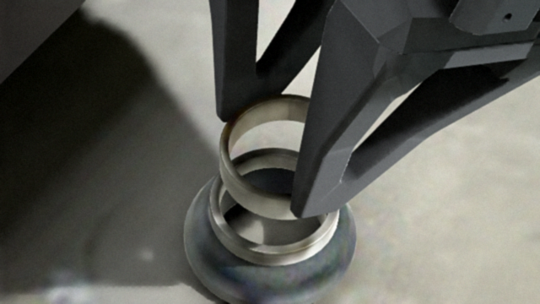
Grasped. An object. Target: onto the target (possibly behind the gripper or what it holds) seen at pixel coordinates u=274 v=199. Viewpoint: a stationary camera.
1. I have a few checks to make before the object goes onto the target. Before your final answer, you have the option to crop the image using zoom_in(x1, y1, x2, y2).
zoom_in(190, 64, 430, 304)
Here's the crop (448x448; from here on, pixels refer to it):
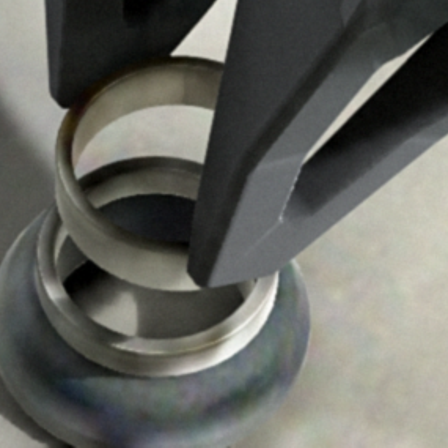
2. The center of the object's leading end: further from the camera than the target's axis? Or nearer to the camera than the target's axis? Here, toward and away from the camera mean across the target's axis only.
further
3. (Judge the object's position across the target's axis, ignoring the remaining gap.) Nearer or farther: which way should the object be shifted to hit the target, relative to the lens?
Nearer
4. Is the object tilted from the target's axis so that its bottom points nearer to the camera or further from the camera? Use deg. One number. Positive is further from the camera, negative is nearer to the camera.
+1
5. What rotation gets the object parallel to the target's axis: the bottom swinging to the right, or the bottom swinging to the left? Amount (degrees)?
0°
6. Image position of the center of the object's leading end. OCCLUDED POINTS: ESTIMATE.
(177, 190)
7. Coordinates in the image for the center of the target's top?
(157, 251)
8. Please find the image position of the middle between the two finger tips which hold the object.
(157, 184)
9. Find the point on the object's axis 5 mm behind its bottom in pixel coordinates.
(178, 168)
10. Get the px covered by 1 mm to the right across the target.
6.9
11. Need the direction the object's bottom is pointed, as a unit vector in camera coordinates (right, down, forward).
[-0.02, 0.59, 0.80]
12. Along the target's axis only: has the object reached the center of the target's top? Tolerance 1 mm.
no
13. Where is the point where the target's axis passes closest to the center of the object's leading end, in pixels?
(160, 197)
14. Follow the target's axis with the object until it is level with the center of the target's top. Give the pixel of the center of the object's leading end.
(174, 244)
